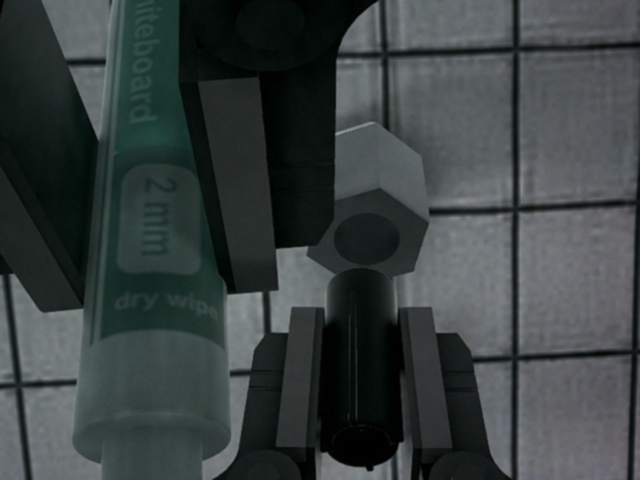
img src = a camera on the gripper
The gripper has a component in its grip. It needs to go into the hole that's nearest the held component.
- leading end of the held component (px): (360, 294)
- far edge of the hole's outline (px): (367, 265)
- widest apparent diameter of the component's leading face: 71 px
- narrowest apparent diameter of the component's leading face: 53 px
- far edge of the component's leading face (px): (361, 320)
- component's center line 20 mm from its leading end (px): (360, 358)
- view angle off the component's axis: 41.1°
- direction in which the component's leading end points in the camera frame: [0.04, -0.60, 0.80]
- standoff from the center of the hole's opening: 23 mm
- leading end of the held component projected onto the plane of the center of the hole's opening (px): (359, 229)
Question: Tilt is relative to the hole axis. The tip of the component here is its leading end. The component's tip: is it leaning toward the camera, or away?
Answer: away
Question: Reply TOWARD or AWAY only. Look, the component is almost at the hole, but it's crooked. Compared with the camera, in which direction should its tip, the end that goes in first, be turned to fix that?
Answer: TOWARD
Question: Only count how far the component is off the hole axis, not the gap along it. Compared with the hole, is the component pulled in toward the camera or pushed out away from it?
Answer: Pulled in
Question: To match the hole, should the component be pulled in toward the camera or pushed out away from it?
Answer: Pushed out
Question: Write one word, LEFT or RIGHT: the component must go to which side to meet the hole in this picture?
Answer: RIGHT
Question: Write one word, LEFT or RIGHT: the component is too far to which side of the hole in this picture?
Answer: LEFT
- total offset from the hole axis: 4 mm
